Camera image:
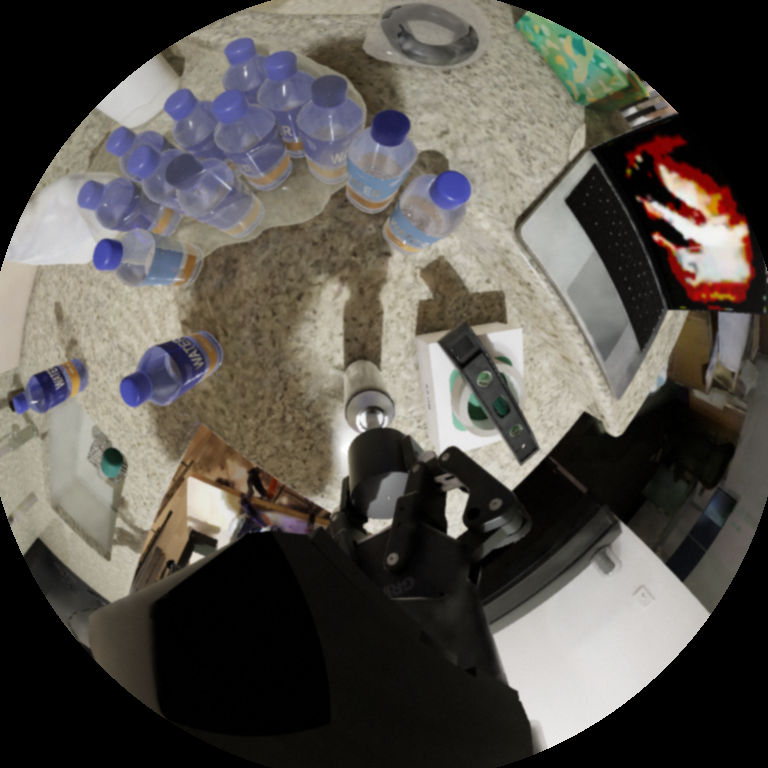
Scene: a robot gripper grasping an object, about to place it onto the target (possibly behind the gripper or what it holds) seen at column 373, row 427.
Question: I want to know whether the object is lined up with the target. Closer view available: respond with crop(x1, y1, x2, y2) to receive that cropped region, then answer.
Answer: crop(330, 410, 430, 510)
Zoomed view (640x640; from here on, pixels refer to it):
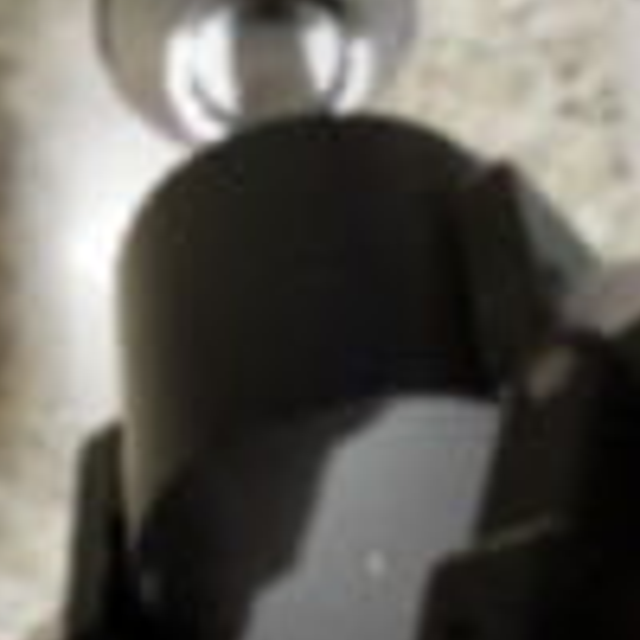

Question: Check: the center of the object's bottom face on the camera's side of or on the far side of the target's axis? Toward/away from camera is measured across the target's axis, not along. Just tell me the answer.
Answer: far side

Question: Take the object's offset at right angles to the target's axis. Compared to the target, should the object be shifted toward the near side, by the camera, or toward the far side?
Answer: Toward the near side, 6.8 mm.

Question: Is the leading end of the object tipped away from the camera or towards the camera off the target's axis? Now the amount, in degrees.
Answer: 8 degrees towards

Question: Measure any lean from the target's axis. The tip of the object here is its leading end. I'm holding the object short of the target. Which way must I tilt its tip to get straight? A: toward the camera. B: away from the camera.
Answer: B

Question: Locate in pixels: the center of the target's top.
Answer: (279, 109)

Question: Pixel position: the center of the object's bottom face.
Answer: (319, 277)

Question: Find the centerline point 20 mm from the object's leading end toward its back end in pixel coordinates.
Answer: (341, 388)

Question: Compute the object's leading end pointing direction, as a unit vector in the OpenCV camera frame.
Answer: [-0.14, -0.44, 0.89]

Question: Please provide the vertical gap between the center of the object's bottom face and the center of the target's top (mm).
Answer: 33.6

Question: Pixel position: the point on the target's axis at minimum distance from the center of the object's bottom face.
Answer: (309, 231)

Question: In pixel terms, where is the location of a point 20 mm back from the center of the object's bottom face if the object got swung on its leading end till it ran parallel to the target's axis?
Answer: (342, 368)
